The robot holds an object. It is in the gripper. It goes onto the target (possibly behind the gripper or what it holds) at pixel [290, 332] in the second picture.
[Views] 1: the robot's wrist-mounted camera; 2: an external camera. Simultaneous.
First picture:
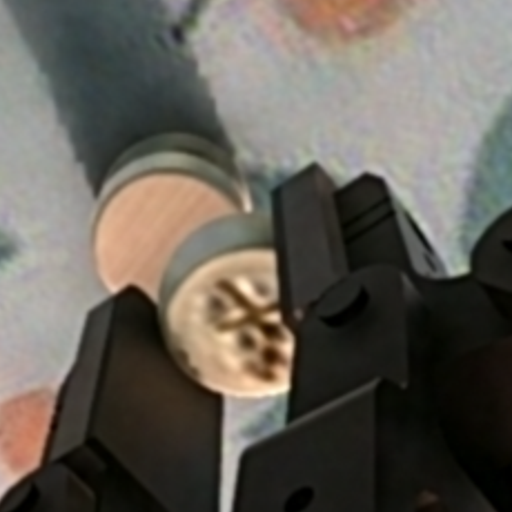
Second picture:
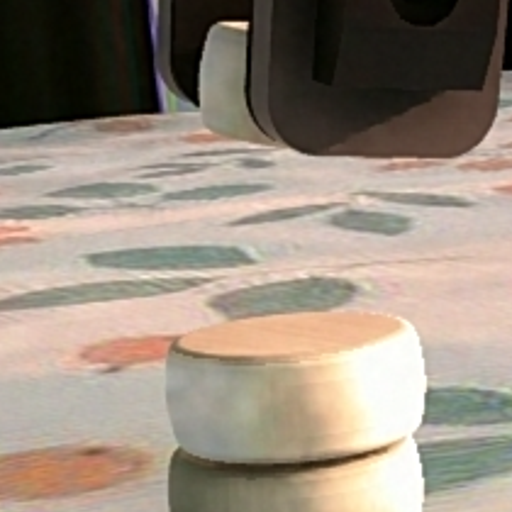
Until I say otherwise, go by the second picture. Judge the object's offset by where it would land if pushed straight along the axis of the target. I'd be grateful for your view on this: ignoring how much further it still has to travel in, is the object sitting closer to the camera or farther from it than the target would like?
farther
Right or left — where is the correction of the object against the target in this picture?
Left
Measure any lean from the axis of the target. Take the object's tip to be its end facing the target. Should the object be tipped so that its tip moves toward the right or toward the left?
Its tip should move toward the right.
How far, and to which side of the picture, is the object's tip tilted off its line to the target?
11° to the left
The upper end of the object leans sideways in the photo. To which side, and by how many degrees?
Right, 11°
